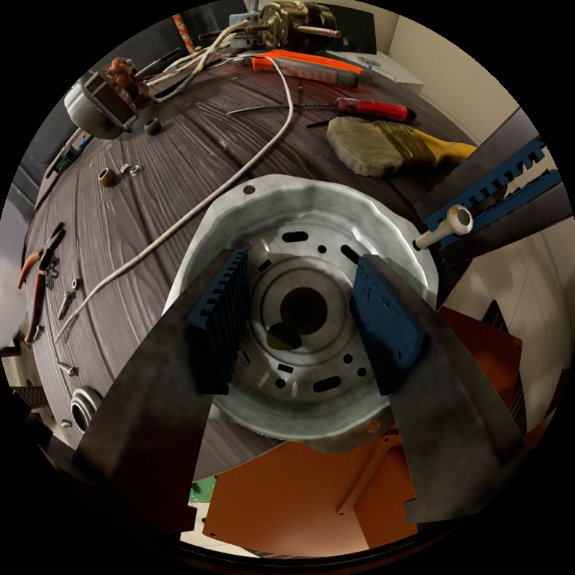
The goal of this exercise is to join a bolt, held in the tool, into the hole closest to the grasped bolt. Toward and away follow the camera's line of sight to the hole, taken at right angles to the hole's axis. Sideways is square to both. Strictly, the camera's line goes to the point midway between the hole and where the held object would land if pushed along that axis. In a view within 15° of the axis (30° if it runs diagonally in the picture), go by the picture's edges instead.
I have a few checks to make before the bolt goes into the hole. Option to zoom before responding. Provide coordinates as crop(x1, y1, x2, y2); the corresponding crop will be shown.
crop(400, 180, 500, 280)
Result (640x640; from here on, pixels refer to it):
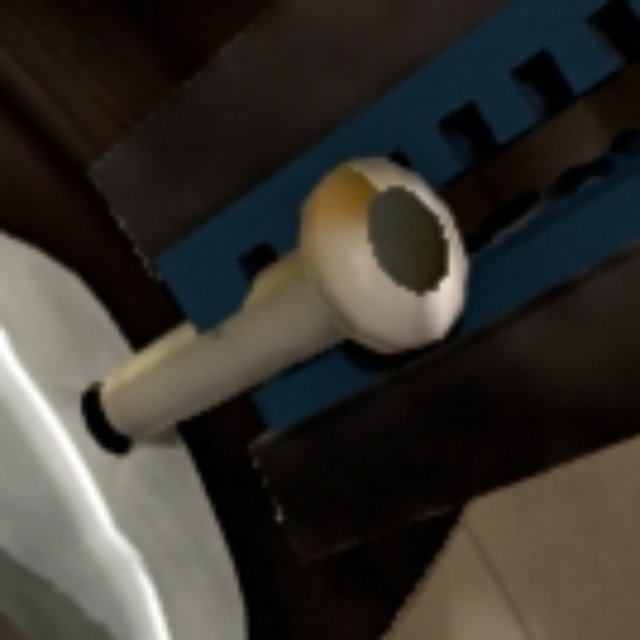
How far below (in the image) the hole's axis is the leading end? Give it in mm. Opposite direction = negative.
0
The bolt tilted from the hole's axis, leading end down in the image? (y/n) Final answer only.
No
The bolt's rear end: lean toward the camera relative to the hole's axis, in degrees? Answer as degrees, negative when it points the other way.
18
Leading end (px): [129, 404]
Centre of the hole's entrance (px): [112, 418]
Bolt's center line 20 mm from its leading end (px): [289, 311]
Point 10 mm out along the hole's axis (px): [210, 348]
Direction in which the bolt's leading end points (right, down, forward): [0.25, 0.00, 0.97]
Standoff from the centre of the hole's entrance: 2 mm
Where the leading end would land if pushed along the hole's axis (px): [111, 417]
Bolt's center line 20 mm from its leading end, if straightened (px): [349, 241]
